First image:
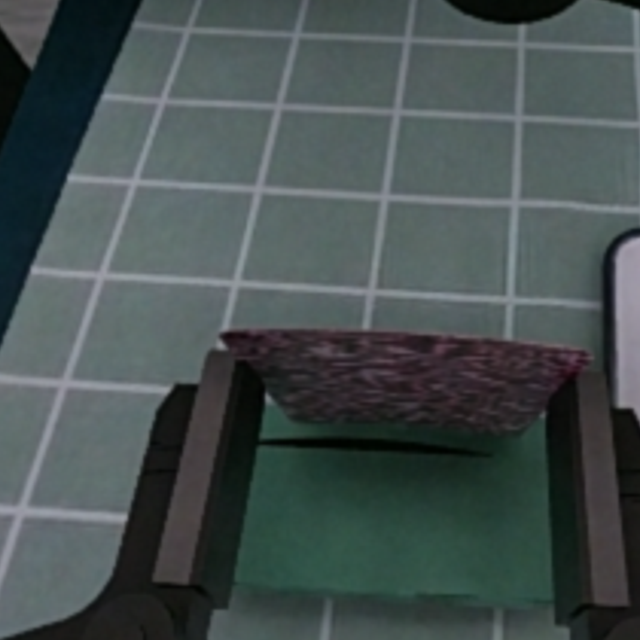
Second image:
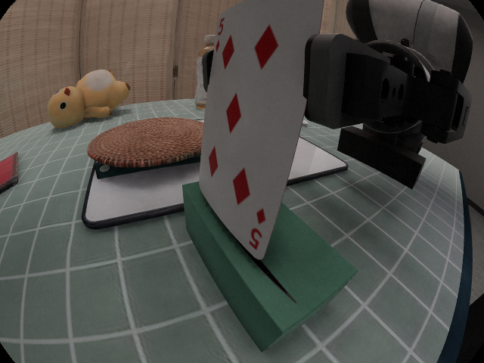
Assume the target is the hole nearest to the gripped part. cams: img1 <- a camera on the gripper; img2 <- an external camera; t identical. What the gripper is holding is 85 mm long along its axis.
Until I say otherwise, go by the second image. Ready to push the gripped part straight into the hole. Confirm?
Not yet. Swing the gripped part's upper end 3.0 deg left and 5.6 deg toward the camera, pivoting on its leading end. Shift the gripped part 9.2 mm right and 7.9 mm toward the camera. Then push it straight in.
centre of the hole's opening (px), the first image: (360, 444)
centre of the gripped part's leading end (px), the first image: (406, 427)
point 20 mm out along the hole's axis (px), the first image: (352, 423)
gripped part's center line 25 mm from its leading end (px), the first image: (407, 410)
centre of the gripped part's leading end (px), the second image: (221, 217)
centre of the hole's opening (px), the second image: (241, 241)
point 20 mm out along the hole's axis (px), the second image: (247, 202)
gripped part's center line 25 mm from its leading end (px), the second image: (228, 162)
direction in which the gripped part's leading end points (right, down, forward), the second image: [-0.15, 0.89, 0.44]
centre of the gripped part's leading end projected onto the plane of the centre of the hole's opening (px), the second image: (220, 225)
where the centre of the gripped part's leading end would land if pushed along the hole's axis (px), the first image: (407, 432)
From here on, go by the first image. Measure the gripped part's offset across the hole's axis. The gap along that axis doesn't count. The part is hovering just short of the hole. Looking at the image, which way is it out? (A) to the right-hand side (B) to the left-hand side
A
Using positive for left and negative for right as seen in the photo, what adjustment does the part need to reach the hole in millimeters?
+11.8 mm
